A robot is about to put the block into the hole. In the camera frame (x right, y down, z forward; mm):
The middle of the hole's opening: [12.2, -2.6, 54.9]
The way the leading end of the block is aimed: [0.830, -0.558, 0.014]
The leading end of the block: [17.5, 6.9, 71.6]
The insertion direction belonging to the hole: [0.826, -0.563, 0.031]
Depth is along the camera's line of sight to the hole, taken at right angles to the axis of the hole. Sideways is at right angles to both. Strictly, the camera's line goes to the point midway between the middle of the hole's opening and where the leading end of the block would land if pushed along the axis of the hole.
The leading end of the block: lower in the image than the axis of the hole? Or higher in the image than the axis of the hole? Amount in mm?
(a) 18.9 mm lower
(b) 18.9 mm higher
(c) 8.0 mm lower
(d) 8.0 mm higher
c
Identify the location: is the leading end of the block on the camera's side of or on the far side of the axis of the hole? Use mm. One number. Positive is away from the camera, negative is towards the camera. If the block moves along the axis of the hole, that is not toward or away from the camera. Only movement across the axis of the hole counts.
18.2
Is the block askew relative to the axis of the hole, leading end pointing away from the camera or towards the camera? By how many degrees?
Towards, 1°
